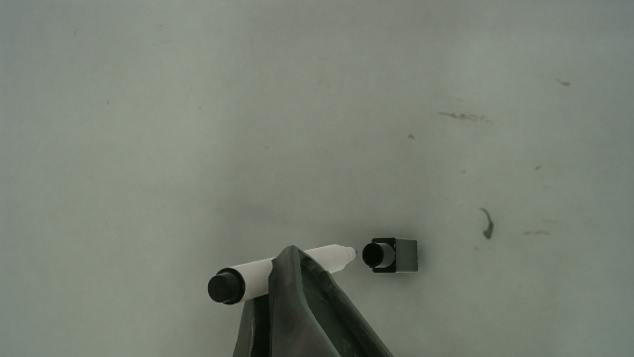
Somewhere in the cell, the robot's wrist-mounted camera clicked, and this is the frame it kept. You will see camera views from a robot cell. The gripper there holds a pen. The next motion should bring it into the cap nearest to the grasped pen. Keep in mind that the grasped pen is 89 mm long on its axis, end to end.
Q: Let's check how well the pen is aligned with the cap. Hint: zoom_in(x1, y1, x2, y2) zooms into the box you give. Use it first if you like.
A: zoom_in(280, 220, 380, 320)
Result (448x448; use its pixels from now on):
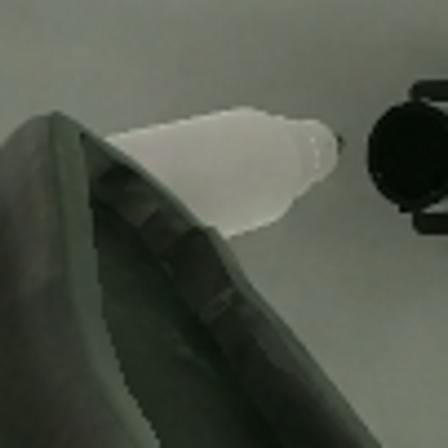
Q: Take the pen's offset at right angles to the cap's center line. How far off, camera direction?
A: 3 mm too far from the camera.
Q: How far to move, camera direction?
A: 3 mm toward the camera.
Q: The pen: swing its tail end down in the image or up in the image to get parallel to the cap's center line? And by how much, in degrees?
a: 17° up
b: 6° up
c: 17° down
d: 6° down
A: b
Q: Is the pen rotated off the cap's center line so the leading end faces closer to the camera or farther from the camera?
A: Farther
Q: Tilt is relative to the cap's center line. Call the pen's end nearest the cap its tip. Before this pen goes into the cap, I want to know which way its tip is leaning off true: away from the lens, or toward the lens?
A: Away from the lens
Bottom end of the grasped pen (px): (335, 143)
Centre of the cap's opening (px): (413, 155)
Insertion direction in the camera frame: [0.51, 0.12, 0.85]
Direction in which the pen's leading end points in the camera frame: [0.43, 0.01, 0.90]
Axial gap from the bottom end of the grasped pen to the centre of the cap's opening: 9 mm
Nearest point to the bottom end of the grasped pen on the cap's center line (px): (367, 154)
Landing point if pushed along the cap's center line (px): (381, 145)
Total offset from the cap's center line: 3 mm
